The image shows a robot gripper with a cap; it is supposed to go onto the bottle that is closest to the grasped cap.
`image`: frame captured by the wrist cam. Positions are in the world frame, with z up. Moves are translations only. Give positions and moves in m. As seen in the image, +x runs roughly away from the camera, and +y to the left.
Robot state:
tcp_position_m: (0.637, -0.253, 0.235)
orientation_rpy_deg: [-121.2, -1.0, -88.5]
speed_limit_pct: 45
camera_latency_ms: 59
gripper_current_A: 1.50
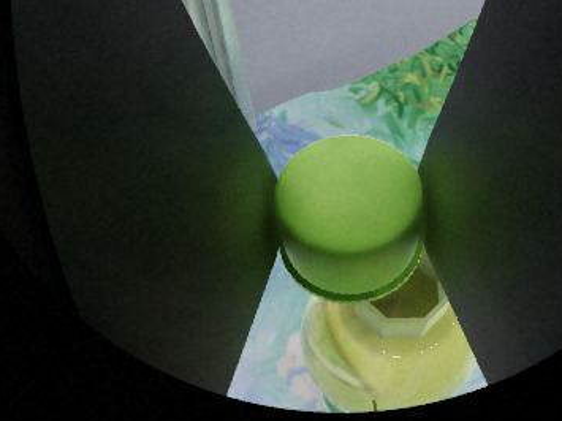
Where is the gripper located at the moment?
(0.637, -0.253, 0.235)
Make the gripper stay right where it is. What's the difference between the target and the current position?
(0.000, 0.000, 0.000)
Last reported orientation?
[-121.2, -1.0, -88.5]
